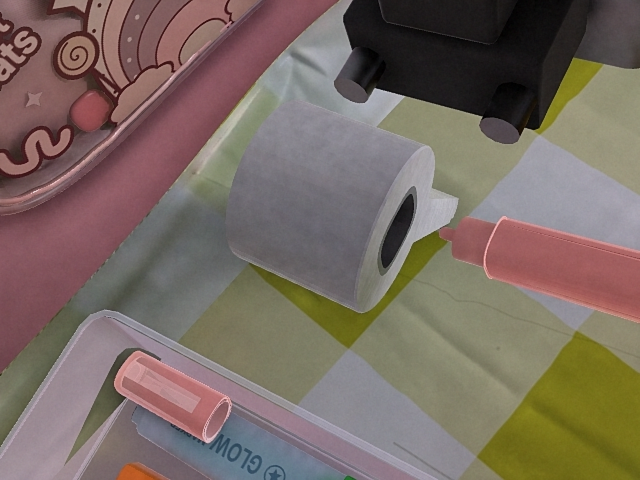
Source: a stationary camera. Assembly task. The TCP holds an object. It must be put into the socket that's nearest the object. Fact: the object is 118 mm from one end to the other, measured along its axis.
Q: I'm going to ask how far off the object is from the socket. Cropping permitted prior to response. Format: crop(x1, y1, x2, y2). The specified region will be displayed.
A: crop(250, 90, 640, 480)
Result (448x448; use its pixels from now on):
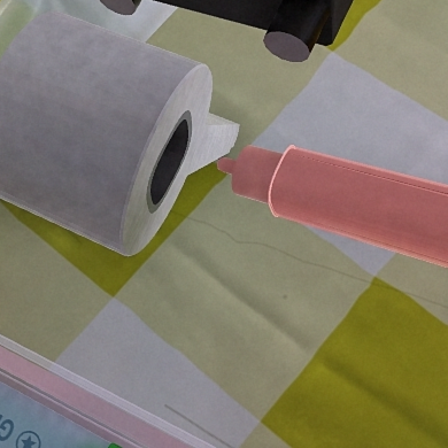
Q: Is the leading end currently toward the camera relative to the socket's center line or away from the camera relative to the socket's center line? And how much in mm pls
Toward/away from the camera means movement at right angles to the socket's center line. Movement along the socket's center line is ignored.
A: toward, 3 mm
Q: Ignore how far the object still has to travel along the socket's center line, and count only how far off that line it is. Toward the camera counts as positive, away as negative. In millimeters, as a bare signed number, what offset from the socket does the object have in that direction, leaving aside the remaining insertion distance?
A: 3
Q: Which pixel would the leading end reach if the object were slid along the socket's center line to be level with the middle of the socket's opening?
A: [174, 145]
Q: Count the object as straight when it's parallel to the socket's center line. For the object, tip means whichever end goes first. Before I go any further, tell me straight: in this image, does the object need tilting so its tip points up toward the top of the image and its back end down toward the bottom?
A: Yes
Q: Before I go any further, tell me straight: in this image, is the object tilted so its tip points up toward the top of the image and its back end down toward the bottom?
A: No
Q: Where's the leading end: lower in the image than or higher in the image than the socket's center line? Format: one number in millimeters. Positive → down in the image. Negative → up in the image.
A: -4
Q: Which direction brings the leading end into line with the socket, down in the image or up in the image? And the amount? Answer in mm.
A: down, 4 mm
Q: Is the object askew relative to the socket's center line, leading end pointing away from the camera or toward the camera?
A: away
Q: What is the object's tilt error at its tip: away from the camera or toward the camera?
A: The tip is off by 14.0° away from the camera.
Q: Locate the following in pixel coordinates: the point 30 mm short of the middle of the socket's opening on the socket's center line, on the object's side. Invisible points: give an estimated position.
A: [292, 213]
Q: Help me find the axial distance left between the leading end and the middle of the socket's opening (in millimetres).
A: 11 mm
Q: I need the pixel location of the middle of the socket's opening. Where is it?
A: [170, 162]
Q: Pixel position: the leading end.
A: [217, 162]
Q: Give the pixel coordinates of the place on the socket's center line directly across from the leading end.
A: [212, 180]
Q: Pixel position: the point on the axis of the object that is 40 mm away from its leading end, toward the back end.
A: [398, 212]
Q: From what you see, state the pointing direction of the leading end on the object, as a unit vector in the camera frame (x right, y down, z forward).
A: [-0.80, -0.25, 0.55]
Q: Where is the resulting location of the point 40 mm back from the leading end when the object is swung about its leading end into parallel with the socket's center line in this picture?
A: [394, 233]
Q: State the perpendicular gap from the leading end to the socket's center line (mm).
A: 5 mm
